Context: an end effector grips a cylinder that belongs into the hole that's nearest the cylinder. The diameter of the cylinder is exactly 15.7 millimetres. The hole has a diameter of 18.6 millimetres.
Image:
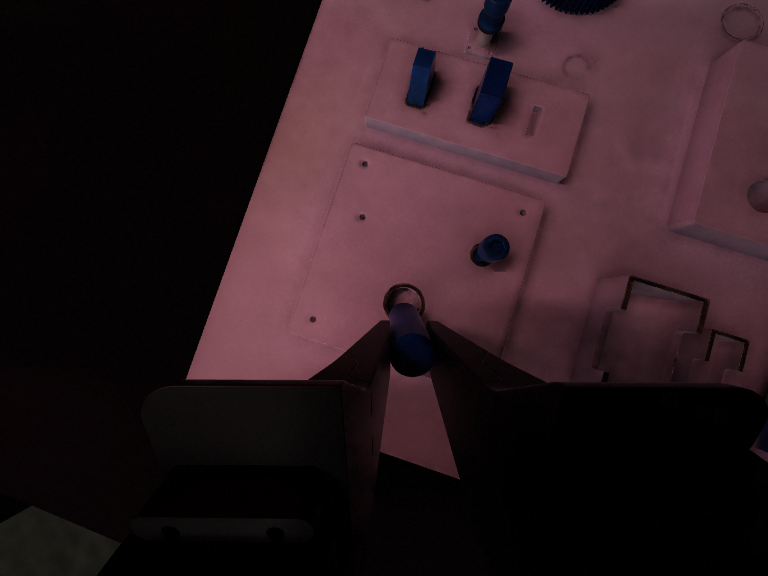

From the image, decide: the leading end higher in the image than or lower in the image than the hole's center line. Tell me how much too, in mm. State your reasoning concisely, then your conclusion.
Leading end at (404, 317), hole at (404, 304)
Gap along the axis ≈ 3.3 mm
Pushed straight in, it lands at (403, 316)
Its miss has a component of 12.7 px down in the image
Scale that way ≈ 1.88 px/mm
Offset = 12.7 / 1.88 = 6.8 mm
Answer: lower, 6.8 mm
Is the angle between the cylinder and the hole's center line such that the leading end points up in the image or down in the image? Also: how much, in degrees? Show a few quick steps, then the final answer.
Leading end at (404, 317)
30 mm back along its center line: (408, 336)
If it were straight, that would be at (408, 320)
The difference has a component of 16.6 px down in the image
At about 2.47 px/mm, that's 16.6 / 2.47 = 6.7 mm
Its back end leans asin(6.7 / 30) = 13° that way, so its leading end points up in the image
Answer: up, 13°
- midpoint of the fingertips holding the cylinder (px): (405, 332)
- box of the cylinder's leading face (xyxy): [389, 302, 419, 331]
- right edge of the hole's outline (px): (421, 304)
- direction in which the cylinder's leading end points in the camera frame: [0.01, -0.16, 0.99]
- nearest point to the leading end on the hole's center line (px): (404, 304)
